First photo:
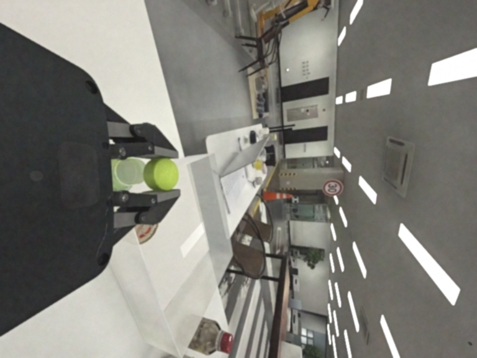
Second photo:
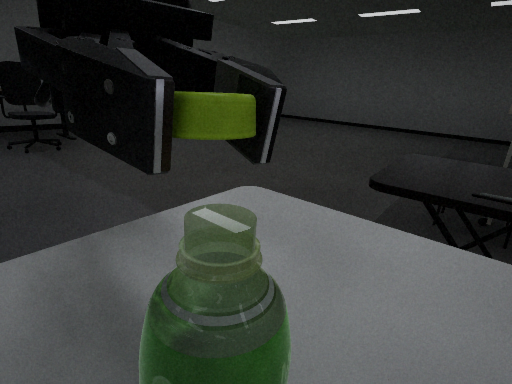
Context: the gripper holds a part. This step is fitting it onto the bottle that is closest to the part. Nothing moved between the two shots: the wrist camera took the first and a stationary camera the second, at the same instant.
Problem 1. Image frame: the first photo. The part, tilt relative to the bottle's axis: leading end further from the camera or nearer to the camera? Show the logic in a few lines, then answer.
Leading end at (157, 174)
10 mm back along its center line: (165, 174)
If it were straight, that would be at (166, 174)
The difference has a component of 0.4 px nearer to the camera
At about 0.84 px/mm, that's 0.4 / 0.84 = 0.5 mm
Its rear end leans asin(0.5 / 10) = 3° that way, so its leading end points further from the camera
Answer: Further
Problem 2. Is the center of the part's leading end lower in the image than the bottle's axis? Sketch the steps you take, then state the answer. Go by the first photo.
Leading end at (157, 174), bottle at (136, 171)
Gap along the axis ≈ 29.3 mm
Pushed straight on, it lands at (135, 175)
Its miss has a component of 4.3 px toward the bottom of the picture
Scale that way ≈ 1.01 px/mm
Offset = 4.3 / 1.01 = 4.3 mm
Answer: Yes
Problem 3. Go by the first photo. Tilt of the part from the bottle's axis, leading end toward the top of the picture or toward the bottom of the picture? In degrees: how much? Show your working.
Leading end at (157, 174)
10 mm back along its center line: (165, 174)
If it were straight, that would be at (166, 174)
The difference has a component of 0.1 px toward the bottom of the picture
At about 1.11 px/mm, that's 0.1 / 1.11 = 0.1 mm
Its rear end leans asin(0.1 / 10) = 1° that way, so its leading end points toward the top of the picture
Answer: 1° up
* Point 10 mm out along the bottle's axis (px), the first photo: (144, 170)
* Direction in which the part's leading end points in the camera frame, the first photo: [-0.91, 0.02, 0.40]
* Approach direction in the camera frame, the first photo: [-0.93, 0.03, 0.36]
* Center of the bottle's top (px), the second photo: (221, 217)
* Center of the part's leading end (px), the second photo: (208, 133)
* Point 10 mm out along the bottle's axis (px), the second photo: (221, 190)
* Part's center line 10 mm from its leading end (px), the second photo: (208, 100)
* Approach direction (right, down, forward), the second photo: [-0.07, 0.94, 0.33]
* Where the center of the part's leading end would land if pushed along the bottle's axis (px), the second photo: (207, 217)
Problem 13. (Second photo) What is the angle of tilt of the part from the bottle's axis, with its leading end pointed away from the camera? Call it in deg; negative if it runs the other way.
-3
